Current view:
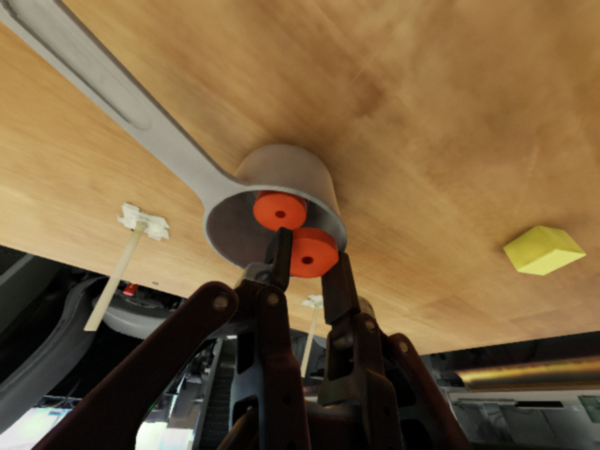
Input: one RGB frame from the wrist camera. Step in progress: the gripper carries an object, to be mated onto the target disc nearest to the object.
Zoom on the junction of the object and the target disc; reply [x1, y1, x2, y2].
[200, 130, 400, 330]
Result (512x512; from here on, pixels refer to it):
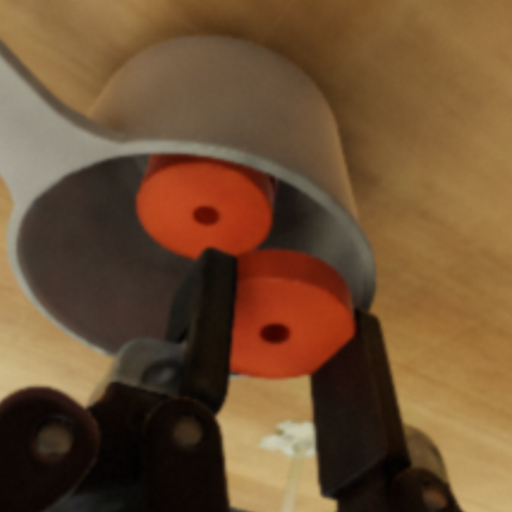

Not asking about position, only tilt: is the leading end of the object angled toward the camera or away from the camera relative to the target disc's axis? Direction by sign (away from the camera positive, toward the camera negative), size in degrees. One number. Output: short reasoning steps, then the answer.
If it were straight, the object would be seen about 53° from end-on
It's seen about 49° from end-on
Its tail end leans 53 - 49 = 4° toward the camera, so its leading end points away from the camera
Final answer: 4

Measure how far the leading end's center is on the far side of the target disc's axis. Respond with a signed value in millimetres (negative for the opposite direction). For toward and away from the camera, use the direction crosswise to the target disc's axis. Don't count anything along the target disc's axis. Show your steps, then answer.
Leading end at (273,302), target disc at (204,217)
Gap along the axis ≈ 24.9 mm
Pushed straight on, it lands at (276,229)
Its miss has a component of 4.1 px away from the camera
Scale that way ≈ 2.57 px/mm
Offset = 4.1 / 2.57 = 1.6 mm
Final answer: 1.6
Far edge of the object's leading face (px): (265,347)
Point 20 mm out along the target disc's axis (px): (194,273)
